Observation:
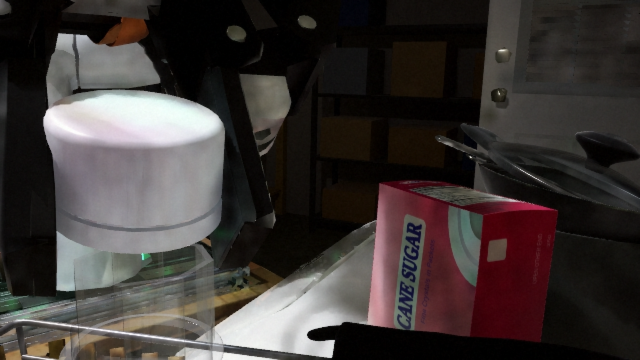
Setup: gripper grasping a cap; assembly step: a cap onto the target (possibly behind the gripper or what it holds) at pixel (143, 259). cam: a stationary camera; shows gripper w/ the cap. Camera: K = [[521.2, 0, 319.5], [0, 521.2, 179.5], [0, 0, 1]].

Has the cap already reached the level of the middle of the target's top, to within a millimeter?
no
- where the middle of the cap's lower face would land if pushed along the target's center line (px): [139, 257]
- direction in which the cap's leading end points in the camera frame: [-0.16, 0.90, 0.41]
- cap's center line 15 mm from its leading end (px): [139, 137]
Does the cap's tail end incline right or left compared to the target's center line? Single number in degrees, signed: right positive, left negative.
3
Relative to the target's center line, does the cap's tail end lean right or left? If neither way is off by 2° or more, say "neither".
right
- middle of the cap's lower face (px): [137, 209]
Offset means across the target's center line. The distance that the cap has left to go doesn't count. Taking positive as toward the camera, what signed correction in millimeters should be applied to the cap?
+1.4 mm
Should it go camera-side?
Yes.
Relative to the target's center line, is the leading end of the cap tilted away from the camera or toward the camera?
away
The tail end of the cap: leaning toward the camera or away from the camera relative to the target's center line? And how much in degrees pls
toward, 15°
